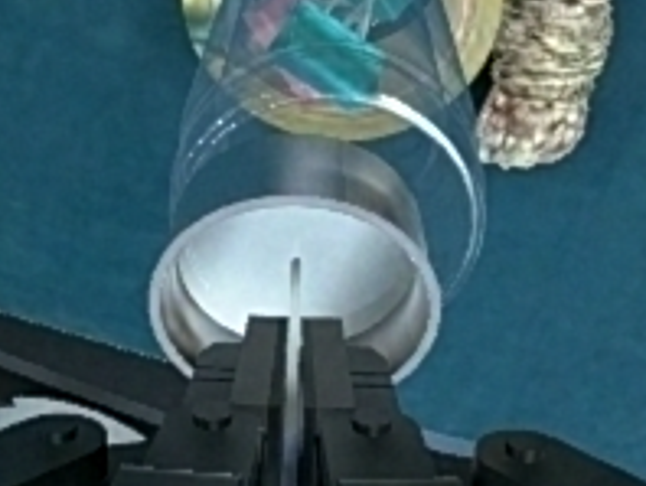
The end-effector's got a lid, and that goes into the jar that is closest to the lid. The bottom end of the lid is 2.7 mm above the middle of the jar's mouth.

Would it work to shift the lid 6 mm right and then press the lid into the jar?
No. Tilt the lid's rear end 5 degrees closer to the camera, pivoting on its leading end. Then make that move, and guide it straight in.
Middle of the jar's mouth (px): (327, 229)
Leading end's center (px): (297, 238)
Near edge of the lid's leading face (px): (301, 132)
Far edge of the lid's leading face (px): (293, 328)
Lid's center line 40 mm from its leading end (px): (291, 395)
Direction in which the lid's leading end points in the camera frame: [0.02, -0.62, 0.78]
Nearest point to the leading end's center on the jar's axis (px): (326, 237)
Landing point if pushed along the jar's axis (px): (297, 230)
